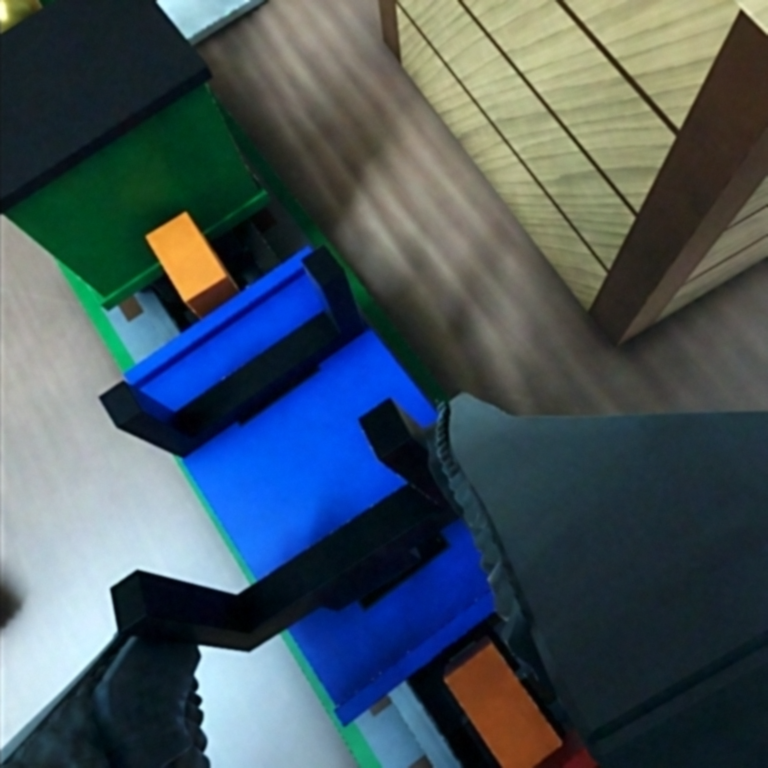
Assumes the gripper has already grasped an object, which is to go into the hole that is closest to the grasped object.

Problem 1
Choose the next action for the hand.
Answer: Tilt the object's rear end 19.6° right and 9.0° toward the bottom of the picture, pivoting on its leading end. Turn it 7.3° counterclockwise, as seen from its rear end. Move the object 2 mm right and 3 mm toward the top of the picture. Then slide it straight in.

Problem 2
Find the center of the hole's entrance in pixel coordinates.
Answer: (392, 556)

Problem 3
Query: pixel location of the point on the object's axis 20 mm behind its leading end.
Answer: (327, 549)

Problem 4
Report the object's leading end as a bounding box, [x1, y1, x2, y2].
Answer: [330, 528, 424, 611]

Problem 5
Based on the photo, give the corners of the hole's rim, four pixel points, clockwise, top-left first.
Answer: (340, 567), (418, 509), (444, 545), (365, 605)

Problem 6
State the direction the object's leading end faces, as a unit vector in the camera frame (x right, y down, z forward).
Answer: [0.42, 0.41, 0.81]

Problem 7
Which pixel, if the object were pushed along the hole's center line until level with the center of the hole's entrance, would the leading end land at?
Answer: (384, 571)
